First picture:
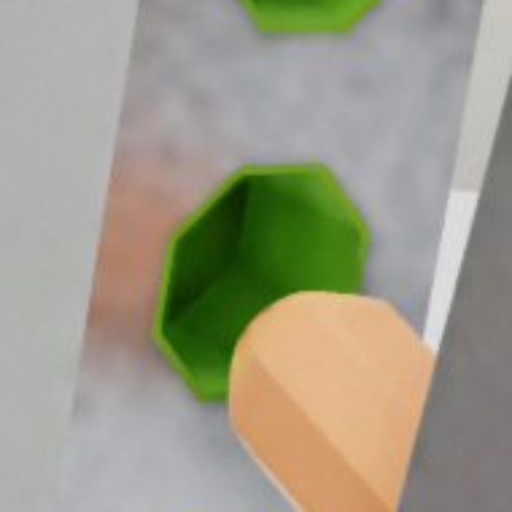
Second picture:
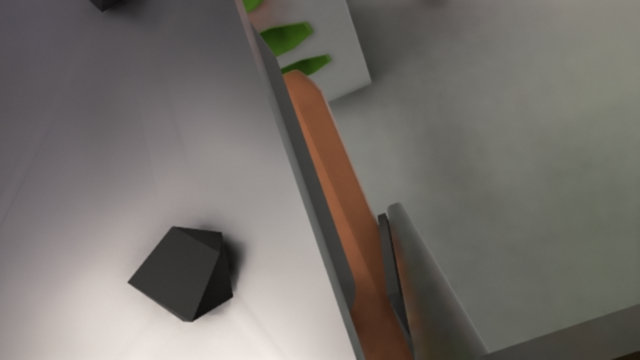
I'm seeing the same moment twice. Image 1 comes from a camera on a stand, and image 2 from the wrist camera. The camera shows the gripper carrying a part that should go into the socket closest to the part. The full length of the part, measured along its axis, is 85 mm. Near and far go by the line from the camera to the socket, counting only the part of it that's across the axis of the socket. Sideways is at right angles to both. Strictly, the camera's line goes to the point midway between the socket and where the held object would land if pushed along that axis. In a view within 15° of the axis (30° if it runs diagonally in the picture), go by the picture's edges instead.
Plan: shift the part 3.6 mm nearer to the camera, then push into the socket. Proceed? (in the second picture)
Not yet. Swing the part's rear end 14 degrees nearer to the camera, pivoting on its leading end. Then make that move, and push it straight in.
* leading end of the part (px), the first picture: (286, 343)
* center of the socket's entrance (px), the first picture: (261, 282)
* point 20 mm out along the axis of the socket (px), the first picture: (394, 359)
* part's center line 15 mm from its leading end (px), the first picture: (374, 442)
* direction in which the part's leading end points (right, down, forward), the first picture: [-0.51, -0.54, 0.67]
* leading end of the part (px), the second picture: (274, 78)
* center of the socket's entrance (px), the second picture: (263, 47)
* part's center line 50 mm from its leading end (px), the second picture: (359, 274)
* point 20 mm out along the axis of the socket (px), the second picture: (298, 135)
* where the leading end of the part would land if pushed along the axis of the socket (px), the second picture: (263, 52)
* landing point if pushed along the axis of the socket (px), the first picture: (247, 320)
